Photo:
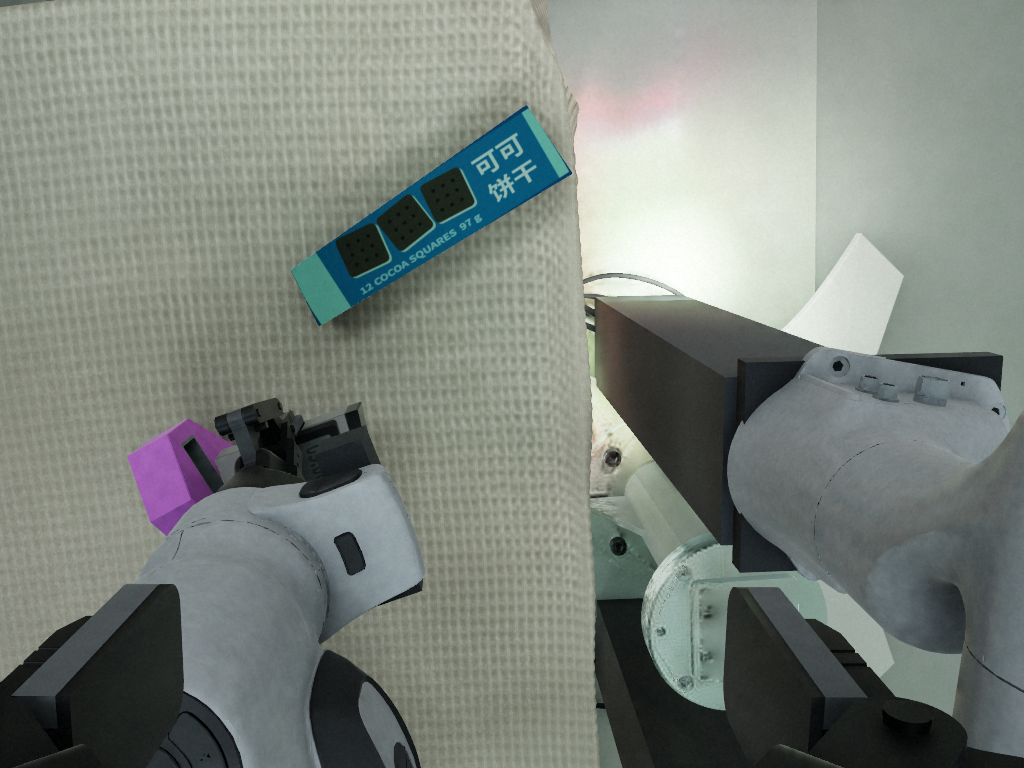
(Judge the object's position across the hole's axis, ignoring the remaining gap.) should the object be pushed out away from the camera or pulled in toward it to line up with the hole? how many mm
pulled in toward the camera, 6 mm
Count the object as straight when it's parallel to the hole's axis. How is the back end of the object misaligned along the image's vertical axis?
Tilted down
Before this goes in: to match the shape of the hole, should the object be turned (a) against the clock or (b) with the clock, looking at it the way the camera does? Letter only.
b
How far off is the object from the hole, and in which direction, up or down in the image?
14 mm down
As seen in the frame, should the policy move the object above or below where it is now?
Above
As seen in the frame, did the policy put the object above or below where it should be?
Below
